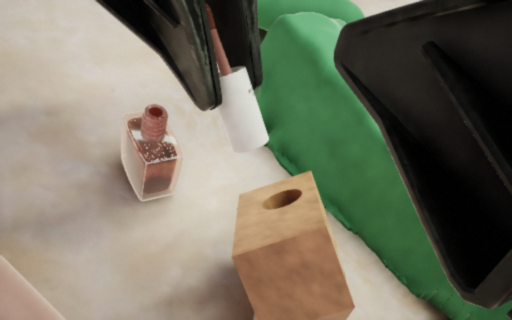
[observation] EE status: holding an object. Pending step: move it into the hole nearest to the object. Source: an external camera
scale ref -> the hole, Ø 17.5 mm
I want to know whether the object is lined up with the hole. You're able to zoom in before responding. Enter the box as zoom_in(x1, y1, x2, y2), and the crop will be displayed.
zoom_in(110, 0, 380, 270)
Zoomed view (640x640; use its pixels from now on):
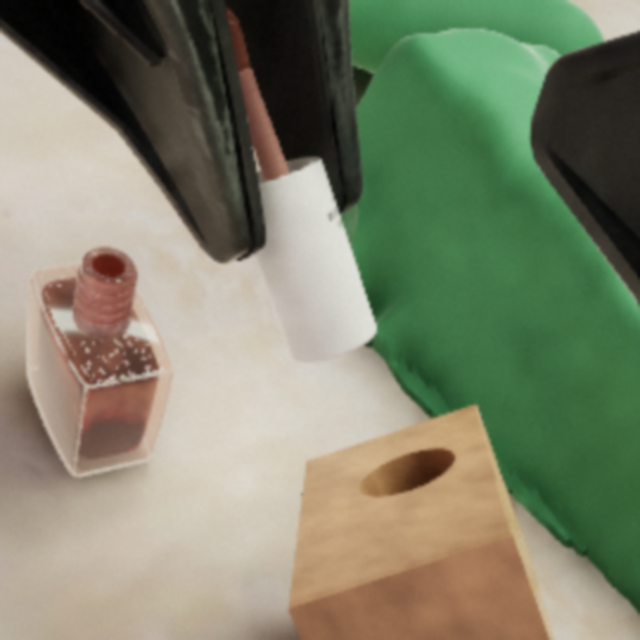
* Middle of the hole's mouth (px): [407, 472]
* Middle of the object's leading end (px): [335, 345]
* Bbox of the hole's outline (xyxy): [359, 448, 455, 496]
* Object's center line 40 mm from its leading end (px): [257, 119]
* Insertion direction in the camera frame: [0.34, 0.90, 0.27]
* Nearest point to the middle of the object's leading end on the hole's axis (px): [358, 342]
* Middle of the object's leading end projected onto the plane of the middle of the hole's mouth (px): [383, 474]
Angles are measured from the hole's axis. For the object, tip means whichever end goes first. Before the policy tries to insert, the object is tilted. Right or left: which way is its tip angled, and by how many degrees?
Left, 2 degrees
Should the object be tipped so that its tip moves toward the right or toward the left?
Its tip should move toward the right.
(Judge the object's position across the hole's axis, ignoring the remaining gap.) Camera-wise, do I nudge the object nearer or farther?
nearer
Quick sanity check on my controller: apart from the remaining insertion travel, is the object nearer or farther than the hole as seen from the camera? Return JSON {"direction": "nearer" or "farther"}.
{"direction": "farther"}
